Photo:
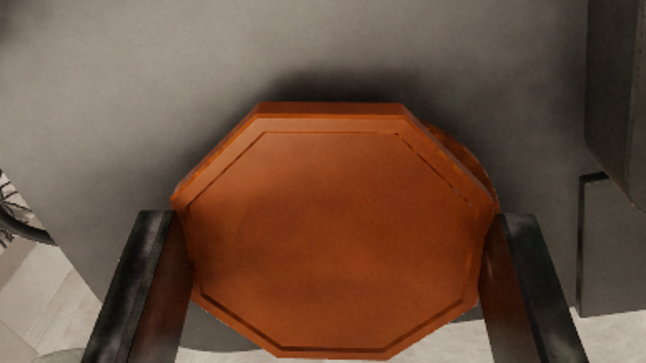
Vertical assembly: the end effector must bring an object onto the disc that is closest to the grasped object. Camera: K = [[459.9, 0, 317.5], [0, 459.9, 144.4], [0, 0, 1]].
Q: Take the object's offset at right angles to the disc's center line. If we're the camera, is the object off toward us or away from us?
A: toward us
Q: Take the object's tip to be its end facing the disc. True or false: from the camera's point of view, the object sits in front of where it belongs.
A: True
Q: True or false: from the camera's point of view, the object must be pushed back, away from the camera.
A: True
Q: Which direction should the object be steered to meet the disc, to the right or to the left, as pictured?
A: It should be steered to the right.
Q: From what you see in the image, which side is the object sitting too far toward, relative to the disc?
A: The left
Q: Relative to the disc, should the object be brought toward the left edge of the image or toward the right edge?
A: It should be brought toward the right edge.
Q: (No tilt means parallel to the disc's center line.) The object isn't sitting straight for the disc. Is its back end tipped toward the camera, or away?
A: Toward
